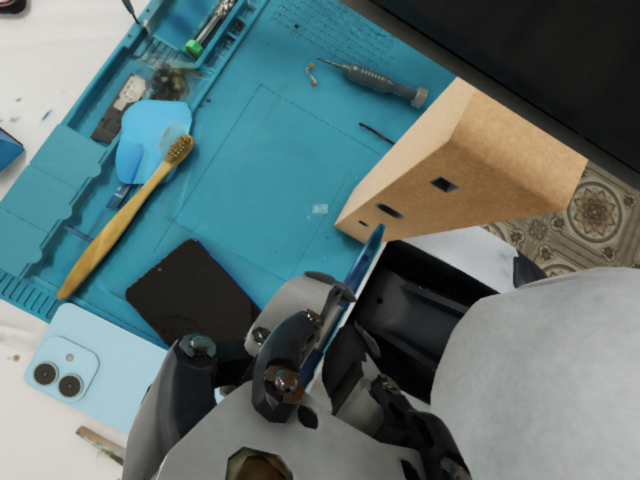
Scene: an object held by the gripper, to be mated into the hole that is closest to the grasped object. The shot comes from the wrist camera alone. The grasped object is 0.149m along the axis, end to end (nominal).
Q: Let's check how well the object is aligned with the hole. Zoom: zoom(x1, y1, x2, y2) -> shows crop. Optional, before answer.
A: zoom(310, 190, 410, 290)
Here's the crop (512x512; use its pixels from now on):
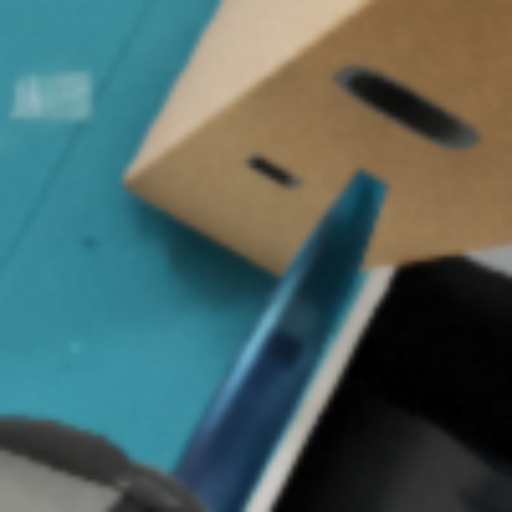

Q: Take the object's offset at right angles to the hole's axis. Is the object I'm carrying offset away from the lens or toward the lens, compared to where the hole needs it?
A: It's offset away from the lens.
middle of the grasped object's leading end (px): [373, 177]
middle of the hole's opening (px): [406, 108]
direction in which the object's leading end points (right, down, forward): [0.48, -0.87, 0.09]
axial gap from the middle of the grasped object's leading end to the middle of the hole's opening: 7.3 mm
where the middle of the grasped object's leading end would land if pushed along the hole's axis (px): [405, 117]
